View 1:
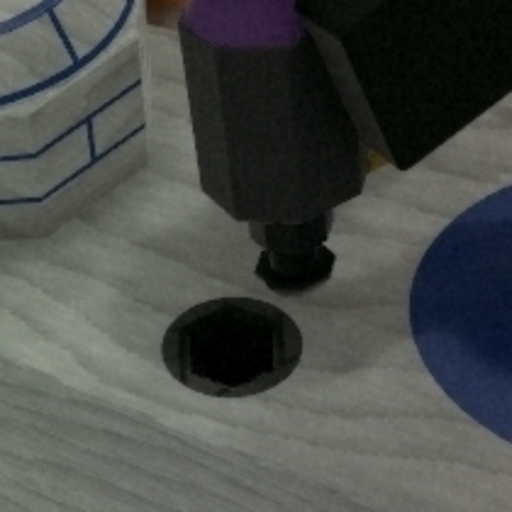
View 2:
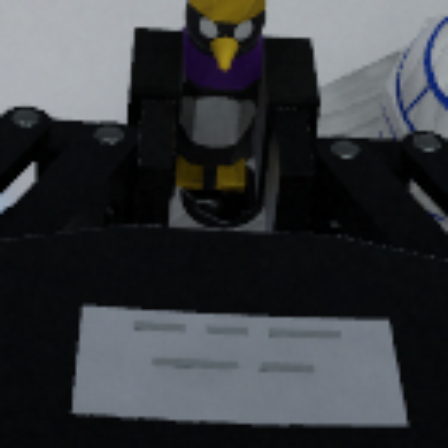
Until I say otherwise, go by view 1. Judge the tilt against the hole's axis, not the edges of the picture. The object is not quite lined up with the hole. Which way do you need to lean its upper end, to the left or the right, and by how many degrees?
To the right, 4°

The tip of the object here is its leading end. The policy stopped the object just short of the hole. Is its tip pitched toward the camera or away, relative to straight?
Its tip is pitched toward the camera.

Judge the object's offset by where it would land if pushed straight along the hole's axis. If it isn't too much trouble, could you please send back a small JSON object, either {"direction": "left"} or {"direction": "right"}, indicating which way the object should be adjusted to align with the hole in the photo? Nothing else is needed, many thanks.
{"direction": "left"}
